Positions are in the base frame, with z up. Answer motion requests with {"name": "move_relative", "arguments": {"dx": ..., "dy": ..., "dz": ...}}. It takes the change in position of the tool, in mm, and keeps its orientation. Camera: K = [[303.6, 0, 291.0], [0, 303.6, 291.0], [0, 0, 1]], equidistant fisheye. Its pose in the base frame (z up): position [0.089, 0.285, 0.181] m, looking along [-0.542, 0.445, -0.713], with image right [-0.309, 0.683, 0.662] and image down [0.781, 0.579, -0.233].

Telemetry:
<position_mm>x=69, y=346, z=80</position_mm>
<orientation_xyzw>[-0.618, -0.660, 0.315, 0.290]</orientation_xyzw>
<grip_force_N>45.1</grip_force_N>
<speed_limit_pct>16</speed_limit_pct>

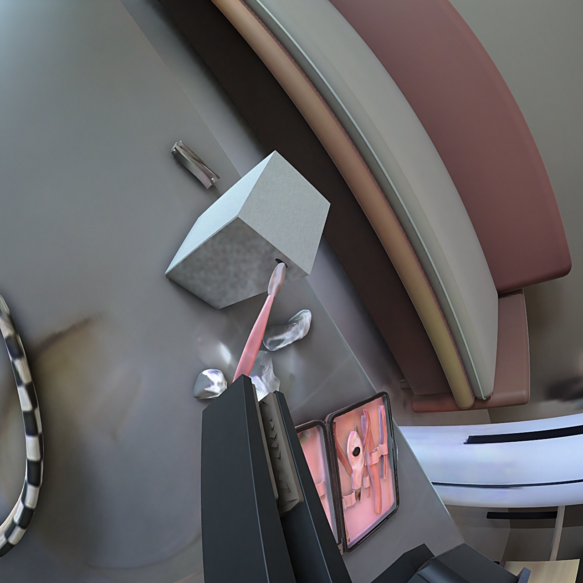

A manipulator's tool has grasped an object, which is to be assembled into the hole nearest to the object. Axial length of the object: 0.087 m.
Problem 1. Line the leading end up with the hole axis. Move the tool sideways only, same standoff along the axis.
{"name": "move_relative", "arguments": {"dx": 0, "dy": 1, "dz": -2}}
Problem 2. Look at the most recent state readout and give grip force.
45.1 N
